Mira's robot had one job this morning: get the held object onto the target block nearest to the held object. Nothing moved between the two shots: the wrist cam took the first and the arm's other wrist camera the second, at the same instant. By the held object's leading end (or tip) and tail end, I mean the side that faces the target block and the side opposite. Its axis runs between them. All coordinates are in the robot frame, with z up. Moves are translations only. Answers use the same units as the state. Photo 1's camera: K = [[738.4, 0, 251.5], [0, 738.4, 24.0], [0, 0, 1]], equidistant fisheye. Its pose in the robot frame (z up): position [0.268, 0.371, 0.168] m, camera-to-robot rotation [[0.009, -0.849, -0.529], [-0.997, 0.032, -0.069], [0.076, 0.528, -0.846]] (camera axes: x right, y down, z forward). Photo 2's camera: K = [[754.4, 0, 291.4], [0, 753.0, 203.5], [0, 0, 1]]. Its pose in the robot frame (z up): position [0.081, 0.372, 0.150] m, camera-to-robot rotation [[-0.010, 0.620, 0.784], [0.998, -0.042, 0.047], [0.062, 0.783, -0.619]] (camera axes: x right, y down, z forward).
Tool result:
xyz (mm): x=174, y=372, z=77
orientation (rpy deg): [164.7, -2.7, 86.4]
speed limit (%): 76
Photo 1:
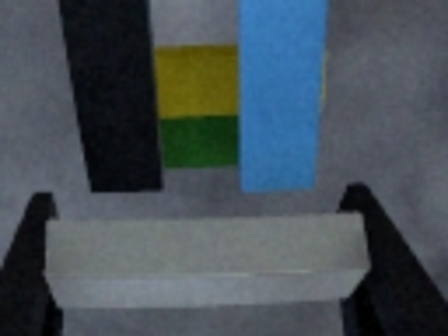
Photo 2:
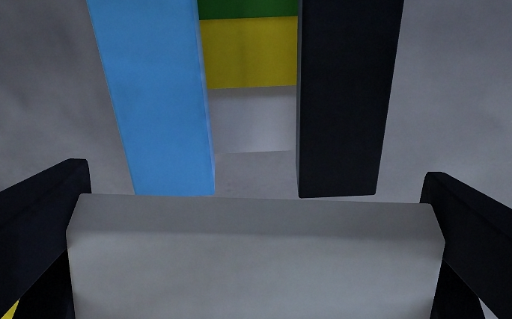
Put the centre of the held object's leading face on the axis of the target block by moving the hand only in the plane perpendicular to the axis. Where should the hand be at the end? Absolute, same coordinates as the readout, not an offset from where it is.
x=174, y=372, z=77
